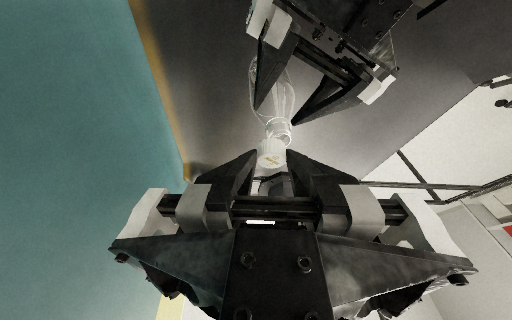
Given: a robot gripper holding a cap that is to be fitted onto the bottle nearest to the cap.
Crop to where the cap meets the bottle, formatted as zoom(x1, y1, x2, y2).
zoom(220, 80, 320, 180)
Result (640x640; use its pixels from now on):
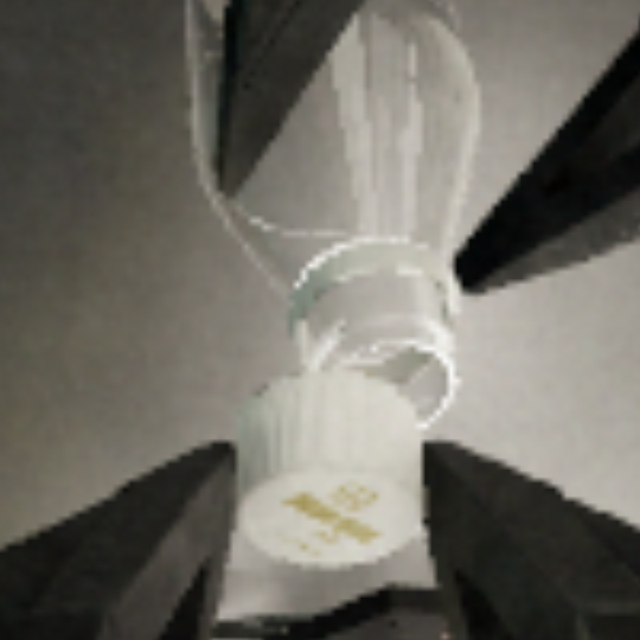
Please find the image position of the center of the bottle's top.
(387, 392)
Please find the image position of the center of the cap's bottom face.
(328, 429)
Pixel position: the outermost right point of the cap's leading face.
(421, 420)
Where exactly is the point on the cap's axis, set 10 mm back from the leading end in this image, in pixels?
(328, 477)
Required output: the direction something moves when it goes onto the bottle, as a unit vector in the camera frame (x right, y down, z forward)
[-0.04, -0.78, 0.62]
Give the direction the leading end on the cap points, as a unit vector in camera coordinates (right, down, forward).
[0.05, -0.83, 0.56]
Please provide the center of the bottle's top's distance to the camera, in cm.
18.1 cm
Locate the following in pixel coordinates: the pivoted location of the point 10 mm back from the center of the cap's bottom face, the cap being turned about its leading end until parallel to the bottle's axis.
(334, 474)
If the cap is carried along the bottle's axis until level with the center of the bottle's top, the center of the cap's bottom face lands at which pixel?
(321, 386)
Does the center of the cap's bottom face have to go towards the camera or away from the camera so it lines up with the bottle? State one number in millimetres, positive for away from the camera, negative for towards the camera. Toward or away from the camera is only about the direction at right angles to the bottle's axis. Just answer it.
4
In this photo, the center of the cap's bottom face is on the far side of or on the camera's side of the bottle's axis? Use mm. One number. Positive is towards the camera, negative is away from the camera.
4
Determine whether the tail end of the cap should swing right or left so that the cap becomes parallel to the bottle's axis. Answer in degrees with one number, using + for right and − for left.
6.2
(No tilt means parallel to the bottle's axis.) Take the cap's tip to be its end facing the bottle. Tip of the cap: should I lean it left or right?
Left.
